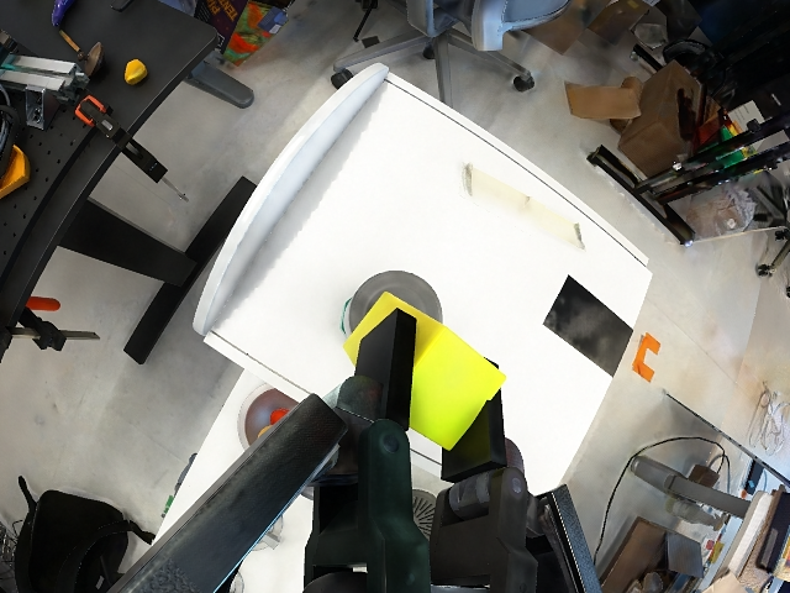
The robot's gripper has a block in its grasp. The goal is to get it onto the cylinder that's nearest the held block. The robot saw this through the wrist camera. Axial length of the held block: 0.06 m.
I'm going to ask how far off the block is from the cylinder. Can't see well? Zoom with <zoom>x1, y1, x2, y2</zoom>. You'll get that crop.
<zoom>250, 190, 490, 430</zoom>
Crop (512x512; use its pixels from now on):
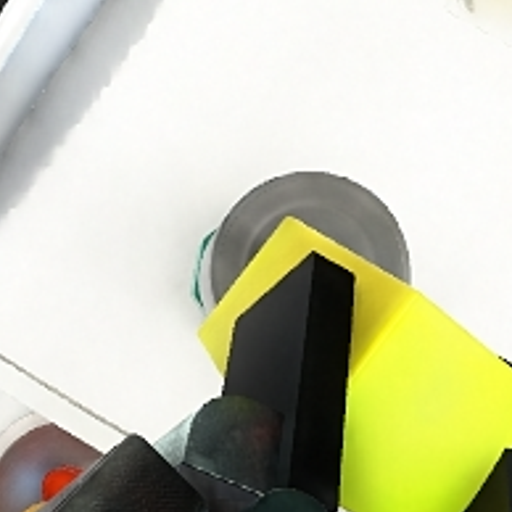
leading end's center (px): (295, 315)
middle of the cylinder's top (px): (309, 275)
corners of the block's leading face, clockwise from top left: (287, 213), (391, 297), (303, 410), (193, 333)
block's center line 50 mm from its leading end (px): (394, 407)
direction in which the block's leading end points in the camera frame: [-0.30, -0.18, 0.94]
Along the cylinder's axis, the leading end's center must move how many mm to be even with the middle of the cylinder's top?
Hard to tell from nearly end-on: about 4 to 23 mm. A look from the side would help.
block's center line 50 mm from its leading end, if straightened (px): (348, 321)
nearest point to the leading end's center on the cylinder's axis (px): (316, 274)
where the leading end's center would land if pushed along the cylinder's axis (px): (289, 314)
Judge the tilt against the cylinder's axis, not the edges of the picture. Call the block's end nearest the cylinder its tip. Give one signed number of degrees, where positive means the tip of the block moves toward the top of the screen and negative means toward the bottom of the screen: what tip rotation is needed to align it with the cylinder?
-15
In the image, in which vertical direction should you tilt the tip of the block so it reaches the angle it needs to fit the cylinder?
Down
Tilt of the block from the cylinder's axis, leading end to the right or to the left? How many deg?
left, 8 degrees
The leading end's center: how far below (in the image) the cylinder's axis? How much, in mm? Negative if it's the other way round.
+8.1
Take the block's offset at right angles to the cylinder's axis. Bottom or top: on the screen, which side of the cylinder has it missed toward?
bottom
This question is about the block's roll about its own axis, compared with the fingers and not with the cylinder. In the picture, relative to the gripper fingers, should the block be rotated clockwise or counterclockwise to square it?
It should be rotated counterclockwise.
